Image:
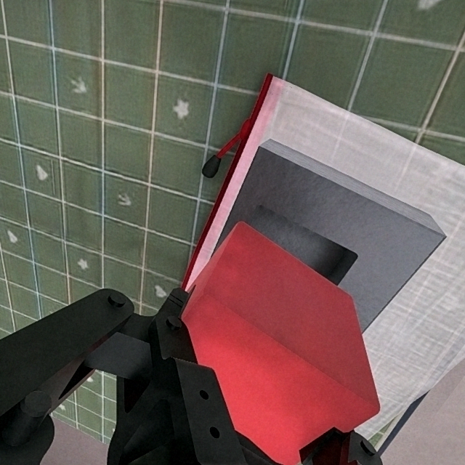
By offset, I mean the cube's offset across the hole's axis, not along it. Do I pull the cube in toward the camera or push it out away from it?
Push it out away from the camera, 12.4 mm.
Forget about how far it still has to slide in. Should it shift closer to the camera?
No
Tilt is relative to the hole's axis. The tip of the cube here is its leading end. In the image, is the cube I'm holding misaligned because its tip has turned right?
No
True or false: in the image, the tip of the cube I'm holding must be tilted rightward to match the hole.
True
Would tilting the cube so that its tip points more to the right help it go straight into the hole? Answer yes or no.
yes
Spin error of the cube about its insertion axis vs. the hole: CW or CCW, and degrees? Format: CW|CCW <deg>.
CW 11
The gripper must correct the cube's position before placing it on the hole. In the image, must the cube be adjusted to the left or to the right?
To the right
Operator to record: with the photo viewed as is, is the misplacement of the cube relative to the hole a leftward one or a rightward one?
Leftward
